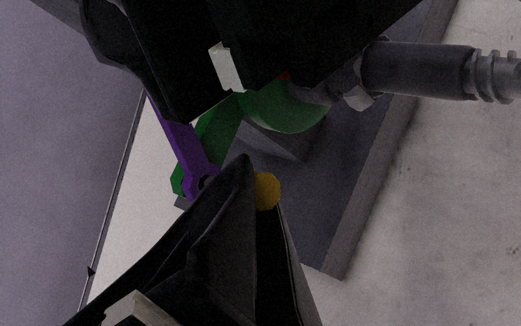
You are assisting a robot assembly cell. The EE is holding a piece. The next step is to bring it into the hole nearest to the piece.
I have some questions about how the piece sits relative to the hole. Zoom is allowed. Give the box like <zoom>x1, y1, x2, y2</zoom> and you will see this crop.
<zoom>160, 120, 260, 220</zoom>
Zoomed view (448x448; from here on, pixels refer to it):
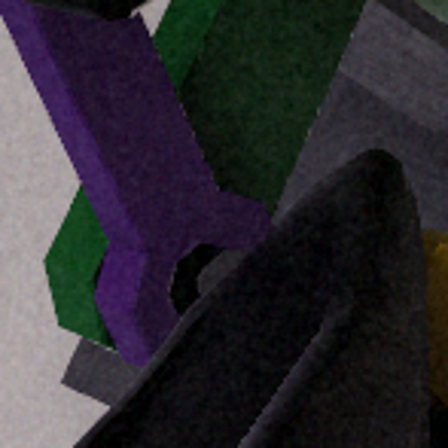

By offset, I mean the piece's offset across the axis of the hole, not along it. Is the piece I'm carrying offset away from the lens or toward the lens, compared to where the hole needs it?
It's offset toward the lens.

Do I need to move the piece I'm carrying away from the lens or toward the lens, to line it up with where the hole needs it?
I need to move it away from the lens.

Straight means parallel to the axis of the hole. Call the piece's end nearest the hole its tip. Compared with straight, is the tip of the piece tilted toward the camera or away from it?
The tip is tilted 13° away from the camera.

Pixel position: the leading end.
(209, 281)

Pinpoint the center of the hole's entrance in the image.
(212, 287)

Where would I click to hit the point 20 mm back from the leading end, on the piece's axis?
(321, 298)

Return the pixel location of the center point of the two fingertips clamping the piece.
(322, 344)

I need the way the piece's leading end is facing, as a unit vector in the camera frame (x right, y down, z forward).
[-0.56, -0.04, 0.83]

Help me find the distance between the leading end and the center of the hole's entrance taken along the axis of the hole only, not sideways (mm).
4.0

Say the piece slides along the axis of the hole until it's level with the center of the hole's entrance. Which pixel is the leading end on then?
(182, 272)
